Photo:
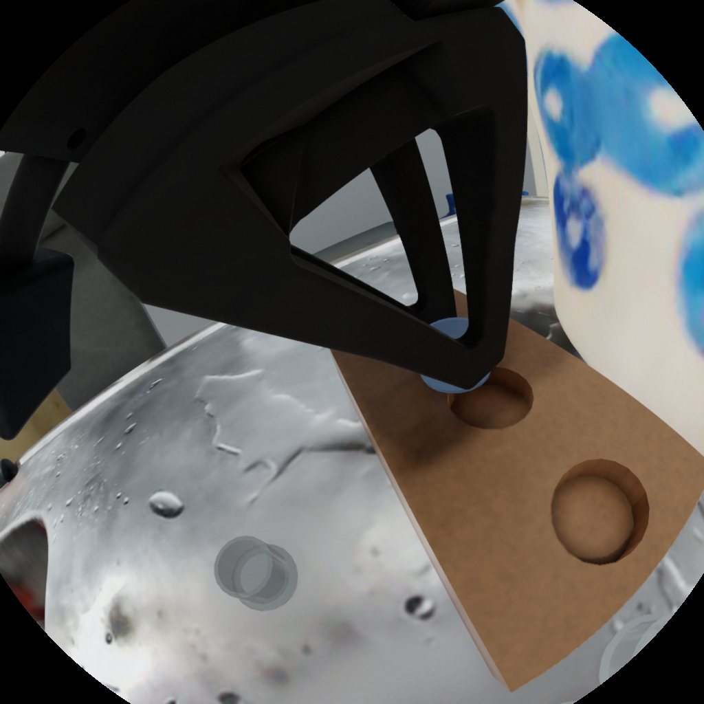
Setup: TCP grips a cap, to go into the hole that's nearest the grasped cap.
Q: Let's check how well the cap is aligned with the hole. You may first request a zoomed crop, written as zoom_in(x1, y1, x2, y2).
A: zoom_in(340, 240, 610, 510)
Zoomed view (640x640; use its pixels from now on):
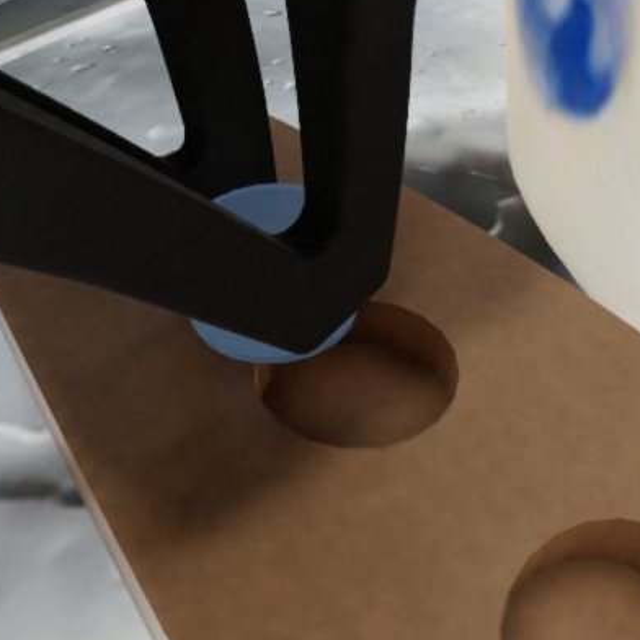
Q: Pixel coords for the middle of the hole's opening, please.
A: (357, 366)
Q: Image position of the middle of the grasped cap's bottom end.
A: (274, 306)
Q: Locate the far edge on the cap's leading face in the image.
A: (276, 256)
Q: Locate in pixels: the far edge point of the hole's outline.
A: (351, 299)
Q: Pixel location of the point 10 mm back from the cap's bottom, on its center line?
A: (268, 242)
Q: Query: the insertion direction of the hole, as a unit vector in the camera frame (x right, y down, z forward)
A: [0.27, 0.81, 0.52]
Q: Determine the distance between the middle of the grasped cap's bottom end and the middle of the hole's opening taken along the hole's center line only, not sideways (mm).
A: 0.9
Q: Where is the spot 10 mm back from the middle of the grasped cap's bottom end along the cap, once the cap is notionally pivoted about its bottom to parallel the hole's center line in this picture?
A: (269, 242)
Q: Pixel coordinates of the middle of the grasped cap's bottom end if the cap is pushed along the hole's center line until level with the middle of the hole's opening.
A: (275, 311)
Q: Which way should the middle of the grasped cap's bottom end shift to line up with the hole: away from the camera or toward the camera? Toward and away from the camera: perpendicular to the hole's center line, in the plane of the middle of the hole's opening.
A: toward
